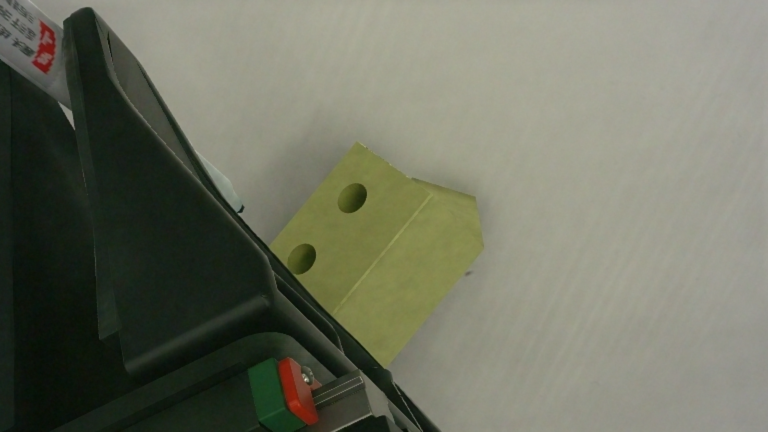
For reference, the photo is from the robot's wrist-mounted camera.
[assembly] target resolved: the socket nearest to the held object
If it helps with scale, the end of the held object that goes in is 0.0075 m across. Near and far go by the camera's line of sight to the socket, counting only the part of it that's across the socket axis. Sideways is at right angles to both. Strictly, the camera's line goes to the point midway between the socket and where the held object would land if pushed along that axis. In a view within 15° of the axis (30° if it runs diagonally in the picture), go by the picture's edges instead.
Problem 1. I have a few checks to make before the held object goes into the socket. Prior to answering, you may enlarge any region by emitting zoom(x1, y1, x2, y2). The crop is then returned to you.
zoom(190, 180, 330, 320)
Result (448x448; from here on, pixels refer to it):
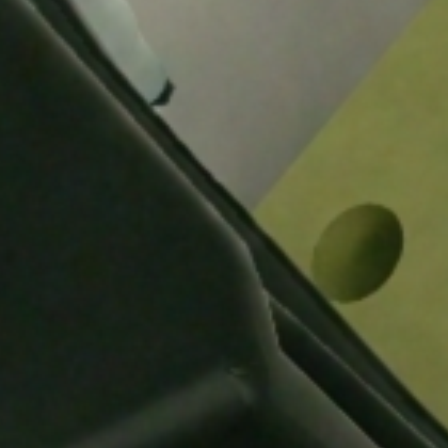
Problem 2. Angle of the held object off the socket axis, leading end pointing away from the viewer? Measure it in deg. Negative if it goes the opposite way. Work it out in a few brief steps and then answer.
Leading end at (163, 98)
10 mm back along its center line: (104, 51)
If it were straight, that would be at (85, 40)
The difference has a component of 19.2 px toward the viewer
At about 9.02 px/mm, that's 19.2 / 9.02 = 2.1 mm
Its back end leans asin(2.1 / 10) = 12° that way, so its leading end points away from the viewer
Final answer: +12
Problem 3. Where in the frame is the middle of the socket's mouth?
(357, 252)
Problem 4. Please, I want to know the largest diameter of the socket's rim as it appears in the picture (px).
109 px
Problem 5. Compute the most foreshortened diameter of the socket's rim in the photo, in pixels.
81 px
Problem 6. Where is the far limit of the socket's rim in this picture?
(324, 228)
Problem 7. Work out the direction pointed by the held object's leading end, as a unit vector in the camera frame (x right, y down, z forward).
[0.30, 0.35, 0.89]
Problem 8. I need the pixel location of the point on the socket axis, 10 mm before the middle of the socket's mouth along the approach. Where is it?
(292, 205)
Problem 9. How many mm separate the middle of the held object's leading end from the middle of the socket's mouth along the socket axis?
29.2 mm
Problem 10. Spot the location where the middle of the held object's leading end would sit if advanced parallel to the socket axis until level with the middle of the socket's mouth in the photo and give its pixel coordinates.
(363, 247)
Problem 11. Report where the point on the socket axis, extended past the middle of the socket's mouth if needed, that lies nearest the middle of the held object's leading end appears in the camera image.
(156, 104)
